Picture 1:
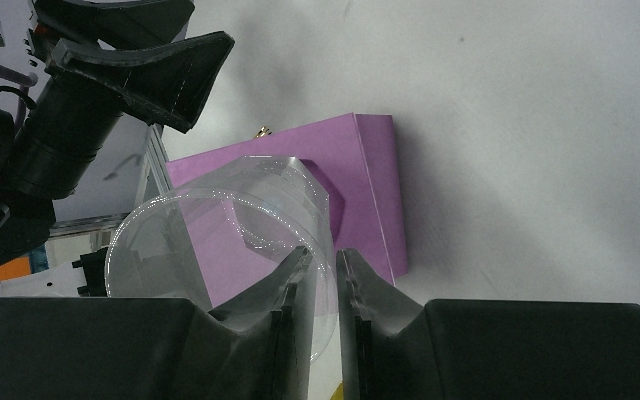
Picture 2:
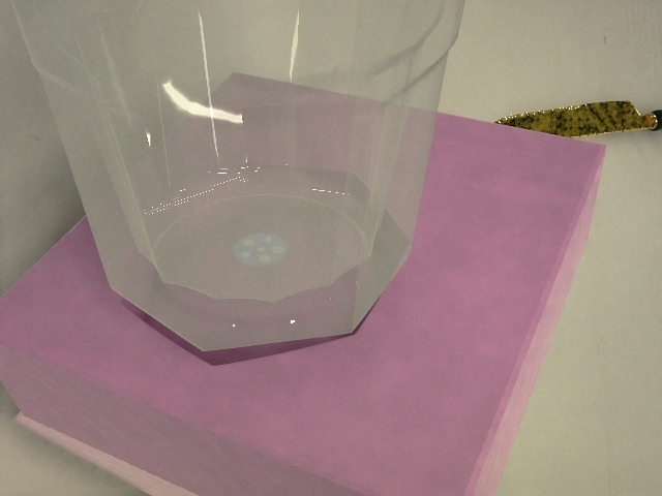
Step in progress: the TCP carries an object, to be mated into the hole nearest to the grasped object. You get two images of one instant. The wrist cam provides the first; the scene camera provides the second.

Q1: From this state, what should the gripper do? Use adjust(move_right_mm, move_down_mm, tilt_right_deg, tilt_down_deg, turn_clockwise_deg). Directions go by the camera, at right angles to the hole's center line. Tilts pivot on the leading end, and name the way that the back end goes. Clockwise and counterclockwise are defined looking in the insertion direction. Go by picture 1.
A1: adjust(7.4, 6.3, -2, -10, 0)
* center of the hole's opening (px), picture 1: [288, 213]
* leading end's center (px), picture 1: [273, 205]
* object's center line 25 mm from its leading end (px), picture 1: [262, 223]
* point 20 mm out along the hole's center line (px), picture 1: [280, 221]
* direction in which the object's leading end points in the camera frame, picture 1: [0.10, -0.36, 0.93]
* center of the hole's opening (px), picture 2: [262, 249]
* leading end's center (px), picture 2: [261, 254]
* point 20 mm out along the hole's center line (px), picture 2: [249, 185]
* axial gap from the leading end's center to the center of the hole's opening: 7.8 mm
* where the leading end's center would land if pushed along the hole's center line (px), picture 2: [266, 277]
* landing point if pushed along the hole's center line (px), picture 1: [276, 202]
